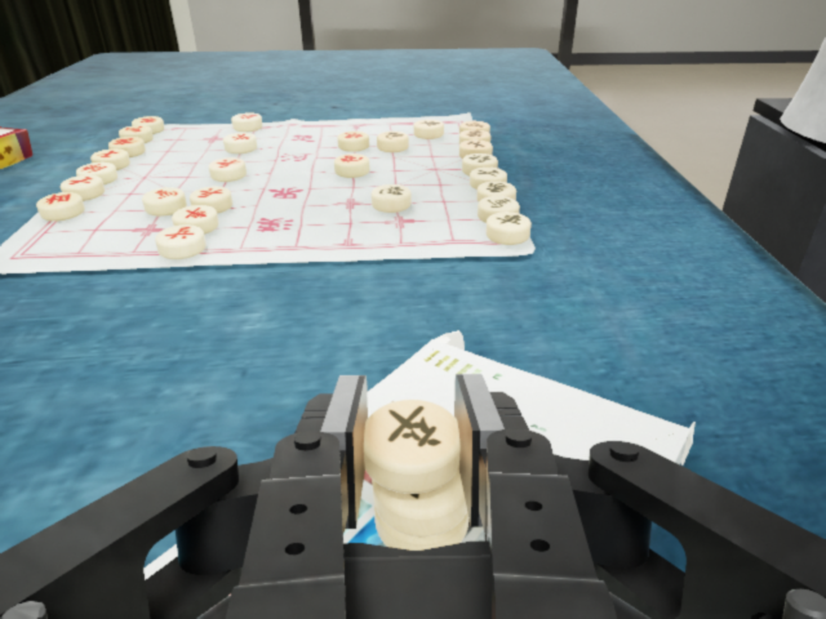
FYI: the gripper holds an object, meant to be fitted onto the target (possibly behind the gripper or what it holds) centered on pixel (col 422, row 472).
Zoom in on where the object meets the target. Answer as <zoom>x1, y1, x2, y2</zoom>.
<zoom>280, 310, 510, 540</zoom>
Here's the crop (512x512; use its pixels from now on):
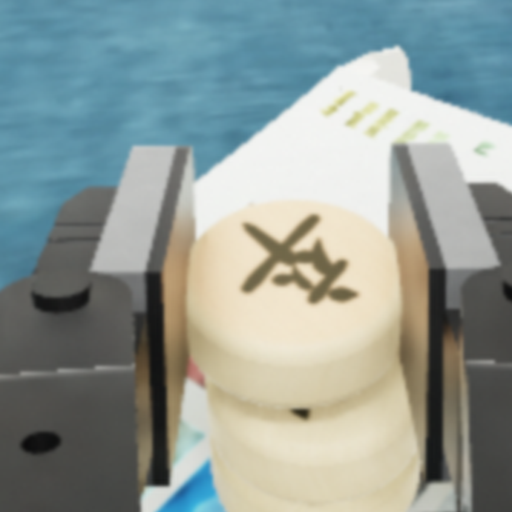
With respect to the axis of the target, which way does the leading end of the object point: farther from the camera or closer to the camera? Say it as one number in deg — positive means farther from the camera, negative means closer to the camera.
-1
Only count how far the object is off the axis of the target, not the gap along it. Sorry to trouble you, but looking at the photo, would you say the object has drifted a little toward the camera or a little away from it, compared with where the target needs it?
away
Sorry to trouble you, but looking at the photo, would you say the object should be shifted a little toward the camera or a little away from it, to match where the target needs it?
toward
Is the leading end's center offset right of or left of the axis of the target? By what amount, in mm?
Left, 2.6 mm
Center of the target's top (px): (316, 361)
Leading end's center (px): (293, 329)
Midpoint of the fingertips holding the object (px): (292, 245)
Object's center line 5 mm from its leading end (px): (293, 297)
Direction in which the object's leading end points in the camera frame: [0.00, 0.85, 0.53]
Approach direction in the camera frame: [0.01, 0.84, 0.55]
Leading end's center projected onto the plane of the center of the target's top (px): (293, 342)
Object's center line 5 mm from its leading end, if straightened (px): (293, 298)
